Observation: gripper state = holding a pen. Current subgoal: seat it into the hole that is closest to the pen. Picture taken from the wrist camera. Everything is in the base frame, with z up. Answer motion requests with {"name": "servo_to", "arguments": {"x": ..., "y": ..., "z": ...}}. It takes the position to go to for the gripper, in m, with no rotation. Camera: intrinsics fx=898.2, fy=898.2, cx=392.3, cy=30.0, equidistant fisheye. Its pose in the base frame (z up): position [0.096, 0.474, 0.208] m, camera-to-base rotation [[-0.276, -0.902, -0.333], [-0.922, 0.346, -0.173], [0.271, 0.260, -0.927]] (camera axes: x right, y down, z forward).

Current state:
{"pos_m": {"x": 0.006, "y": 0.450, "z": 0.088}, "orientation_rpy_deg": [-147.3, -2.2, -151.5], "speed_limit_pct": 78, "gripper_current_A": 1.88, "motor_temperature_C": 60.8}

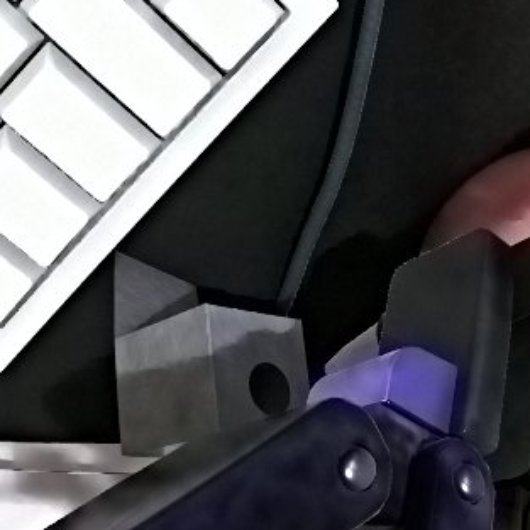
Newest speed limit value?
78%
